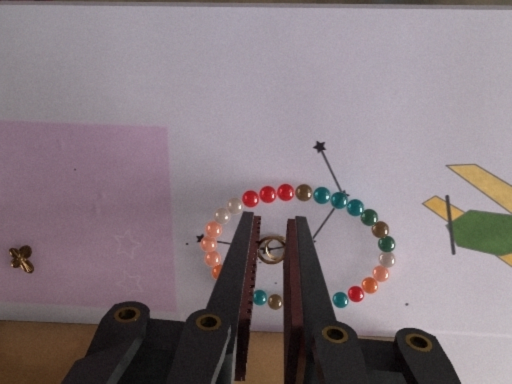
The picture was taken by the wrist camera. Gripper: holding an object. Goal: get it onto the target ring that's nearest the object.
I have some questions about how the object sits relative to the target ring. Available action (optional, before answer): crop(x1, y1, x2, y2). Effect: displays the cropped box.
crop(210, 180, 310, 280)
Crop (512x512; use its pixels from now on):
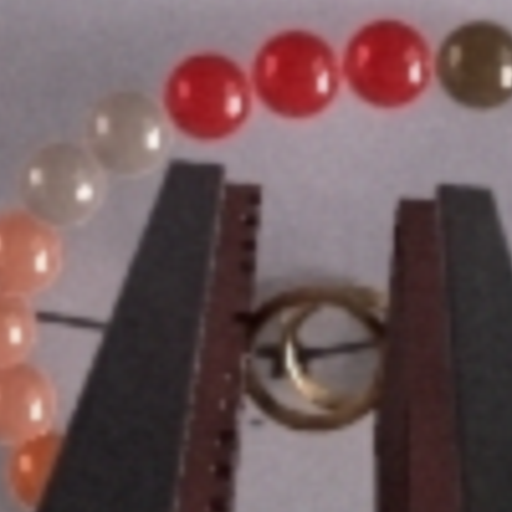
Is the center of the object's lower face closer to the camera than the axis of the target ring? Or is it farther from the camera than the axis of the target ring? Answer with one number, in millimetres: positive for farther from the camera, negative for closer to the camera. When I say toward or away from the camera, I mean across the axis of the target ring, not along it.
-9.7
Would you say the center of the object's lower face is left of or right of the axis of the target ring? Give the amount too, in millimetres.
Left, 3.5 mm
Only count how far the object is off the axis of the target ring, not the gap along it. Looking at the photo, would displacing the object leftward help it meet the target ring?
No
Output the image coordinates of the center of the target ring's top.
[351, 359]
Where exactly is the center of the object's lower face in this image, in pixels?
[311, 354]
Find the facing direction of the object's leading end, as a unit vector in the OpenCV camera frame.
[0.05, -0.30, 0.95]
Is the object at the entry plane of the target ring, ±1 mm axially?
No
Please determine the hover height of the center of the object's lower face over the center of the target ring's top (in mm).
17.4 mm
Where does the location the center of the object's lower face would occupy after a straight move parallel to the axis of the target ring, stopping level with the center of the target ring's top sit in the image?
[316, 260]
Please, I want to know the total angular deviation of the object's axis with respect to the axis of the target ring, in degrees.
3 degrees
